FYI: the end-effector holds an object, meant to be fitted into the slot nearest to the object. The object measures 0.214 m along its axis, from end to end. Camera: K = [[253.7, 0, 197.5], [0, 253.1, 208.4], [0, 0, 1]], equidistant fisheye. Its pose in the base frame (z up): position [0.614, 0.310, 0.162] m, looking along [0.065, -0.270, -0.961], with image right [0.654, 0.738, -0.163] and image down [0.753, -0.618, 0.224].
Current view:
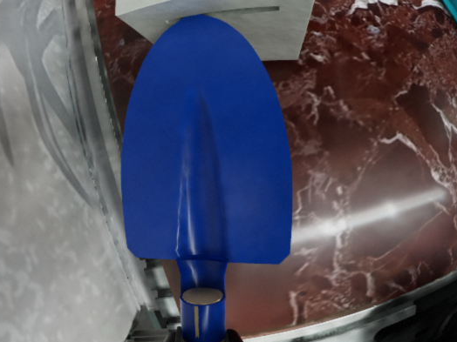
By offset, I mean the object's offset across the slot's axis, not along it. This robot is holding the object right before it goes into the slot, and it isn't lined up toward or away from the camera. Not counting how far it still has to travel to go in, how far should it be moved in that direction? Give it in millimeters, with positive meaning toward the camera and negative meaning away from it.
-2.4 mm
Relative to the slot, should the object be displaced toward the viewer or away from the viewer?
Away from the viewer
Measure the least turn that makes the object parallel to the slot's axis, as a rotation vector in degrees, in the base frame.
[4, 4, 0]
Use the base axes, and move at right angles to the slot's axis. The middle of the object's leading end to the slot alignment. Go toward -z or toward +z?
-z
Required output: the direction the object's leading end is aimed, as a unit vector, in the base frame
[-0.78, 0.62, -0.10]
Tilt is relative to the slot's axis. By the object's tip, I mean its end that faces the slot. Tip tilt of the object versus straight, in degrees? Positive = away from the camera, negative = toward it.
+6°
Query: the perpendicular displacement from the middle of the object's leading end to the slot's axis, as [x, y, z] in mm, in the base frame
[6.9, 8.7, -3.4]
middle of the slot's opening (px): x=221, y=14
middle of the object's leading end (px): x=192, y=16
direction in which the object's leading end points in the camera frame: [-0.04, -0.99, -0.12]
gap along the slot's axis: 1.6 mm
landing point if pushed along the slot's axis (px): x=192, y=12
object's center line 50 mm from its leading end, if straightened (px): x=200, y=136
